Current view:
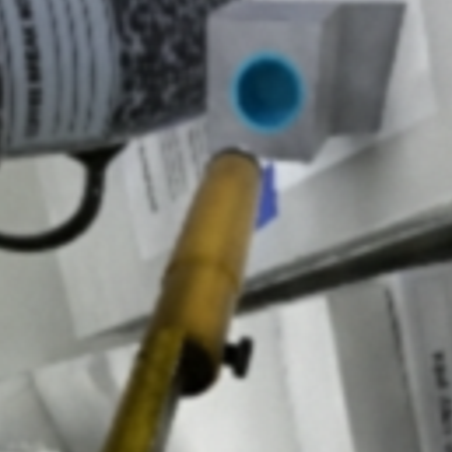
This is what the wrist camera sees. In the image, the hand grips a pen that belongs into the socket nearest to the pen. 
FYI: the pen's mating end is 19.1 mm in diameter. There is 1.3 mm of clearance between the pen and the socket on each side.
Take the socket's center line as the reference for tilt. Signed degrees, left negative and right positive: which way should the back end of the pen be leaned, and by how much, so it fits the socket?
-11°
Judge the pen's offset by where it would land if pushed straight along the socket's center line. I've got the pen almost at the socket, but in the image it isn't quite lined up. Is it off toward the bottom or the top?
bottom
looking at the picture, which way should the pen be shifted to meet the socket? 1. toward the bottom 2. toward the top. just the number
2
